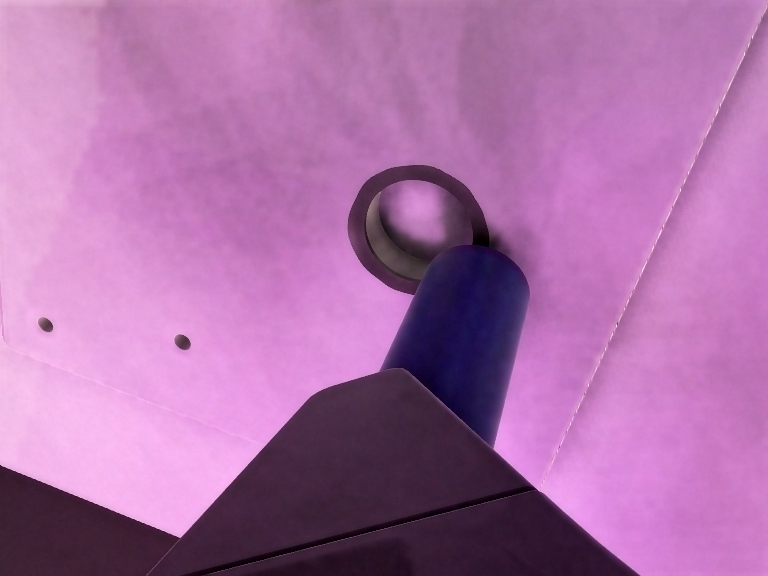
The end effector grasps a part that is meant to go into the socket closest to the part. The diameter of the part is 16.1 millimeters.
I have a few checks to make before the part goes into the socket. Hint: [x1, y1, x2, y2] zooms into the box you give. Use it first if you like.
[310, 130, 660, 480]
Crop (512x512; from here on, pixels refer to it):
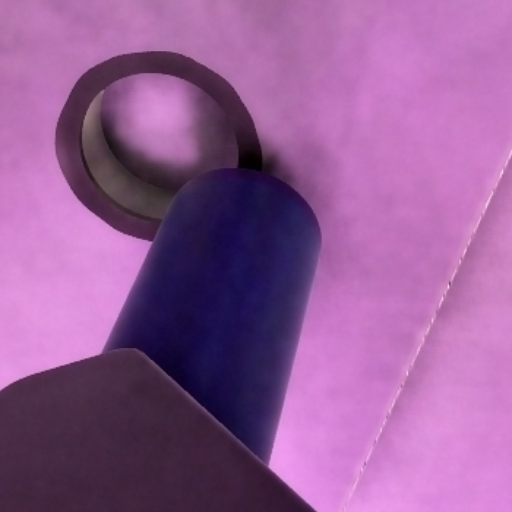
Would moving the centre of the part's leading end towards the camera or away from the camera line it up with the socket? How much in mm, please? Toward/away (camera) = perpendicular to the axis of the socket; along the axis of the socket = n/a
Towards, 2.3 mm
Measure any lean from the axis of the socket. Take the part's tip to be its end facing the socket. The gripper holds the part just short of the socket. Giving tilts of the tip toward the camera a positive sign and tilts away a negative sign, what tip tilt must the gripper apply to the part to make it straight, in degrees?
-6.0°
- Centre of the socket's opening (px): (157, 150)
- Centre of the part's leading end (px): (243, 233)
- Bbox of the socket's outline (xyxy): [79, 73, 238, 223]
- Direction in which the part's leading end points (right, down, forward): [0.29, -0.55, 0.78]
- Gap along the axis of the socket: 4.2 mm
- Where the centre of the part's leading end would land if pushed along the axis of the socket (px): (250, 214)
